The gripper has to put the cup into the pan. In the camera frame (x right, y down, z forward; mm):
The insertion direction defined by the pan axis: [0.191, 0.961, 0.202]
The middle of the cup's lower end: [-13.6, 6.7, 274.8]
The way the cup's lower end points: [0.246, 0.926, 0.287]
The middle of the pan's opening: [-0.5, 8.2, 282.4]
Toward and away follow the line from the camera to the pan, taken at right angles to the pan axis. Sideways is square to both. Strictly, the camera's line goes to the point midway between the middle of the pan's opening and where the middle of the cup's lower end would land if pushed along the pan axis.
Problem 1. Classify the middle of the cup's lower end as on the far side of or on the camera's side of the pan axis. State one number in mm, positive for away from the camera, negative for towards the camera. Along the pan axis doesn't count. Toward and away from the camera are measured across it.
-6.2
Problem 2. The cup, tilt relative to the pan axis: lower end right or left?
Right
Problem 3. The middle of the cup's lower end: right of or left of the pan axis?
Left
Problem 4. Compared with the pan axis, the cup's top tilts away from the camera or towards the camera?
Towards
